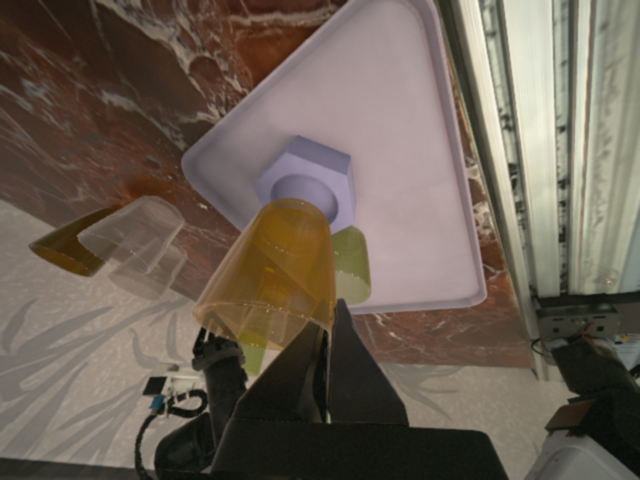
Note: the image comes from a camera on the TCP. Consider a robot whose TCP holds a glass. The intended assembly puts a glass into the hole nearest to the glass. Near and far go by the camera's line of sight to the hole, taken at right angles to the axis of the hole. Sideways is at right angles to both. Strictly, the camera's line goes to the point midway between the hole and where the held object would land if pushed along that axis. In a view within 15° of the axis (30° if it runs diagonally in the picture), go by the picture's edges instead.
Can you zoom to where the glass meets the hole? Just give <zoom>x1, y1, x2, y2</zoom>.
<zoom>90, 70, 370, 350</zoom>
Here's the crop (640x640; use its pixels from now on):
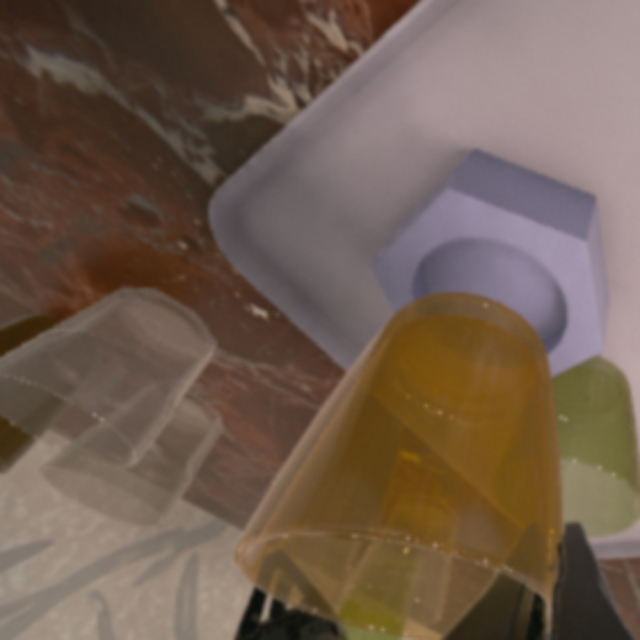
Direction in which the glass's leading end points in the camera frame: [0.10, -0.75, 0.65]
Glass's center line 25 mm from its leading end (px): [455, 402]
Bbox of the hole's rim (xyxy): [412, 237, 567, 367]
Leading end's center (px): [468, 352]
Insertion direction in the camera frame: [0.20, -0.72, 0.66]
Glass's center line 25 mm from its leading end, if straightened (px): [448, 400]
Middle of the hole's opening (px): [488, 309]
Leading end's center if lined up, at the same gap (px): [469, 357]
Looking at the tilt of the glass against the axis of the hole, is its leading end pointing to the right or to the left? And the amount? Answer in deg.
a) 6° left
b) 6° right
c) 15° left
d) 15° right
a
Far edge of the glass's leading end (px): [450, 396]
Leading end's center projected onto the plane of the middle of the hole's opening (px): [488, 304]
